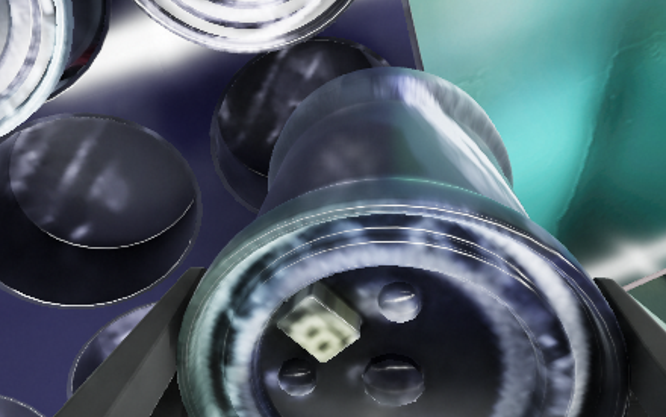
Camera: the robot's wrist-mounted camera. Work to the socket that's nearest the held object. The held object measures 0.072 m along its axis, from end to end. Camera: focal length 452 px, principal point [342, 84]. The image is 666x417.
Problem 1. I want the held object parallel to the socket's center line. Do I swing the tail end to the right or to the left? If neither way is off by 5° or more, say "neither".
right

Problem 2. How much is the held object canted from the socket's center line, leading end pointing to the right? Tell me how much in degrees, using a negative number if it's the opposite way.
19

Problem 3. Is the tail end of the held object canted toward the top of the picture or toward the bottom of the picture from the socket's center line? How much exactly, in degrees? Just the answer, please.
2° down

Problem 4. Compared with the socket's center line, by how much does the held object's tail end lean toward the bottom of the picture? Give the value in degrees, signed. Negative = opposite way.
2

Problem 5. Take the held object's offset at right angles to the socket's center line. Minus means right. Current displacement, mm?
-15.5 mm

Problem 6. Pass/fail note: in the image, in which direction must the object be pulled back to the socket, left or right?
Left

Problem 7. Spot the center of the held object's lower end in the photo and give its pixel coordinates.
[387, 174]

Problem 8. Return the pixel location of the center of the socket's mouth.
[316, 134]

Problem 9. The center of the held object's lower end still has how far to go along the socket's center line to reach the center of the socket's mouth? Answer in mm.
35.5 mm

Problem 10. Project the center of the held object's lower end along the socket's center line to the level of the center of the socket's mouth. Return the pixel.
[355, 133]

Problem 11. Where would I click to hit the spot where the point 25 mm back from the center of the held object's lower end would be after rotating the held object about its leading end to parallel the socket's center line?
[420, 217]
